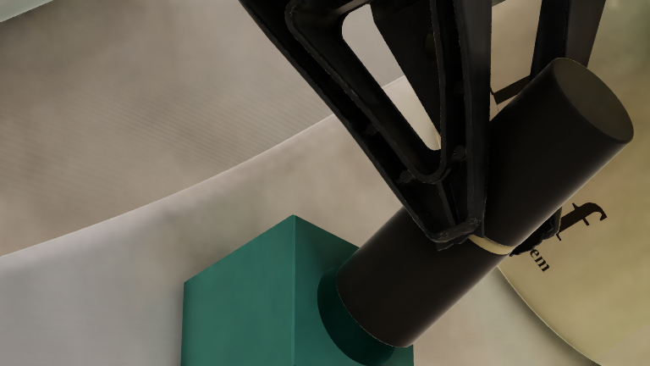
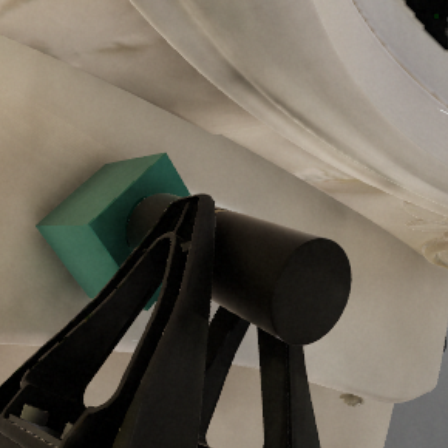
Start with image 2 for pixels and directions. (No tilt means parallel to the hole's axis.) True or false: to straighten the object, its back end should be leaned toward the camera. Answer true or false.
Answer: false

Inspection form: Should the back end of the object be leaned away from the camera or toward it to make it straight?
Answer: The back end should be leaned 11° away from the camera.

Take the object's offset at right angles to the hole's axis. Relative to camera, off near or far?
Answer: Near

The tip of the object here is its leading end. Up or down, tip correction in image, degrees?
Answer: Down 11°

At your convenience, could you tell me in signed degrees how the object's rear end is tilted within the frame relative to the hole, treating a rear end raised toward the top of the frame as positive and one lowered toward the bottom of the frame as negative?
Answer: -11°
